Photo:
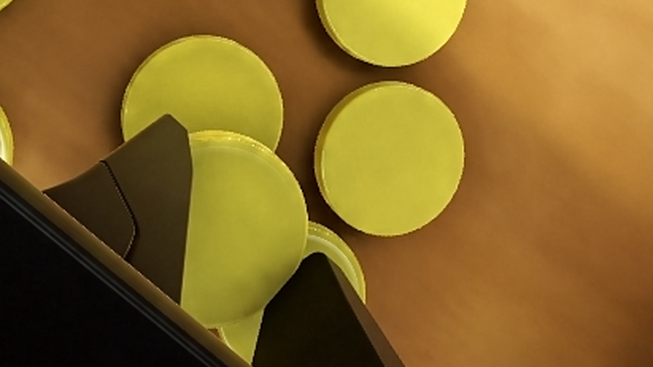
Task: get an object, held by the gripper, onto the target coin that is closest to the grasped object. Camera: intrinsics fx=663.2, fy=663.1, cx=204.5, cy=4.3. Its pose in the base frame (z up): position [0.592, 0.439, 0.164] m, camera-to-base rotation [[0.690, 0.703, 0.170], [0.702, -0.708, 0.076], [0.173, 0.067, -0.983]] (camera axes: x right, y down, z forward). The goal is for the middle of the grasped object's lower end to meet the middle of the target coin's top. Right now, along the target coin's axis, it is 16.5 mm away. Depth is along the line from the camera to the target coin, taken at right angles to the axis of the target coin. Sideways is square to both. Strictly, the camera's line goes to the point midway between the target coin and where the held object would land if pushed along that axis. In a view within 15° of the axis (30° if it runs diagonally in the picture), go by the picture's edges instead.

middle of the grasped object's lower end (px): (209, 223)
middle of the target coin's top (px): (205, 119)
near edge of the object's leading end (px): (163, 143)
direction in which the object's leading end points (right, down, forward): [-0.18, -0.06, 0.98]
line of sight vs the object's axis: 24°
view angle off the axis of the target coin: 17°
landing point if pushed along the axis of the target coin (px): (192, 186)
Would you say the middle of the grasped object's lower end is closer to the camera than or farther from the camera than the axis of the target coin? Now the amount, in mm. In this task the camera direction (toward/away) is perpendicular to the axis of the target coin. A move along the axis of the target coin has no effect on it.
farther, 9 mm
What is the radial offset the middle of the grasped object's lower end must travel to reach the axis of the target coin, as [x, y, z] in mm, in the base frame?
[-6.8, 9.8, 0.0]
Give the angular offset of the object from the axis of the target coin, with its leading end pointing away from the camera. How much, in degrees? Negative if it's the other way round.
0
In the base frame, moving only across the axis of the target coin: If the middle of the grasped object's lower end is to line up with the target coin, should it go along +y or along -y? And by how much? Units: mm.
+y, 10 mm
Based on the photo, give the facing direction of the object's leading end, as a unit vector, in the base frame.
[0.00, -0.01, -1.00]
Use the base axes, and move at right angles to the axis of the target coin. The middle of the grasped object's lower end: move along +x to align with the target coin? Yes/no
no
